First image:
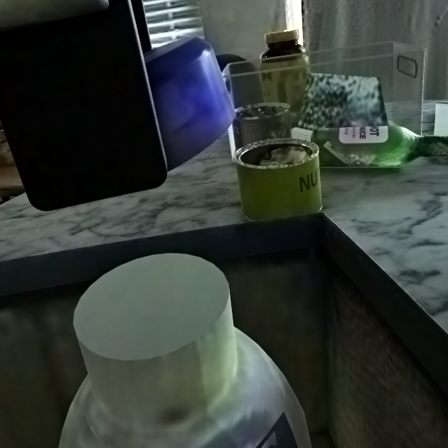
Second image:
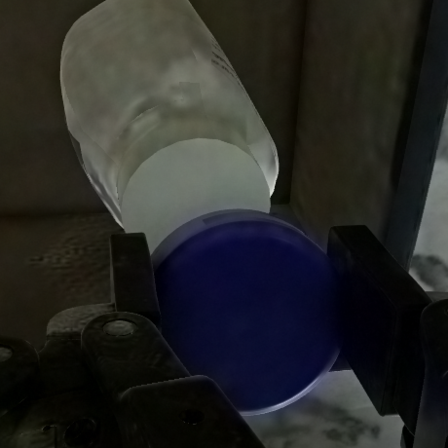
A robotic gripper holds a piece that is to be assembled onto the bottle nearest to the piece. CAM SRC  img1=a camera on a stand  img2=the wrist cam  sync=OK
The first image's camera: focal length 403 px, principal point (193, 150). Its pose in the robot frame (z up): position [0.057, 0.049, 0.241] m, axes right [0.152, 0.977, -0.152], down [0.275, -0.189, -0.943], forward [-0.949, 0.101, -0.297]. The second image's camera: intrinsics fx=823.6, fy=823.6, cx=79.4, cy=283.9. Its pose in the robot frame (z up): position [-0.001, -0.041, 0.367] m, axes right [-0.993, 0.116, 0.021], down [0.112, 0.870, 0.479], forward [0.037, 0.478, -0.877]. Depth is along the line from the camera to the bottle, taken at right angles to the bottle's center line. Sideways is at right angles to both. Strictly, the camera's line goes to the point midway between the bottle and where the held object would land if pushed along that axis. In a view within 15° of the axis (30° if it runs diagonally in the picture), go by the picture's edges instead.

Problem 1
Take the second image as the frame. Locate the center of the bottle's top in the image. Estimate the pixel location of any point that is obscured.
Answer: (195, 209)

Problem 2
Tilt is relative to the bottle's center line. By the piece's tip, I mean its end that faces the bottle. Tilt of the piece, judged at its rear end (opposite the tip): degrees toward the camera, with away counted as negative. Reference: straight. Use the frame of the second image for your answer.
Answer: 13.3°

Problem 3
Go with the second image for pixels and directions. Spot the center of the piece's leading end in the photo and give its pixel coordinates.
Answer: (231, 299)

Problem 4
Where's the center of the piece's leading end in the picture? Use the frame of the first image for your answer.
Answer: (149, 147)

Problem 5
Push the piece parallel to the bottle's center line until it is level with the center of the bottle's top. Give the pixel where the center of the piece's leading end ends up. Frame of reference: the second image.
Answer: (205, 230)

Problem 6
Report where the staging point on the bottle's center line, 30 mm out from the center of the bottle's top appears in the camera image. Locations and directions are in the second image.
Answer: (216, 265)

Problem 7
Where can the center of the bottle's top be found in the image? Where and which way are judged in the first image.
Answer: (151, 296)

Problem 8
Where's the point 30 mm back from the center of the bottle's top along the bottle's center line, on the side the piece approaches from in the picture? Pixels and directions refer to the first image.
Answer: (125, 176)

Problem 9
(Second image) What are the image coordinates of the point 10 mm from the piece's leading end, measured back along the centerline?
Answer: (239, 313)

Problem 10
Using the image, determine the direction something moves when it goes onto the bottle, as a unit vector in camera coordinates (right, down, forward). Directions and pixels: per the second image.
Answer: [-0.02, -0.48, 0.88]

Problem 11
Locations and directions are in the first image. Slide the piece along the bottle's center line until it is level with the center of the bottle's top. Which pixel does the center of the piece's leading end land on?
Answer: (176, 285)

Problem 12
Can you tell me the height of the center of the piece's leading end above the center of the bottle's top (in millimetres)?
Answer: 34.6

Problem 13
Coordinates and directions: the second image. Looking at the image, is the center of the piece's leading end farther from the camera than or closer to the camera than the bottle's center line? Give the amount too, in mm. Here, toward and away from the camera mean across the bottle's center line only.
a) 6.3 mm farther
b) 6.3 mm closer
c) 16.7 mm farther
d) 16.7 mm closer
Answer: a

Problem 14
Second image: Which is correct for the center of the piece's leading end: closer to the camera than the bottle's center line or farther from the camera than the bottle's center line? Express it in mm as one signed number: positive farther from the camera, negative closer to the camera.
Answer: 6.3
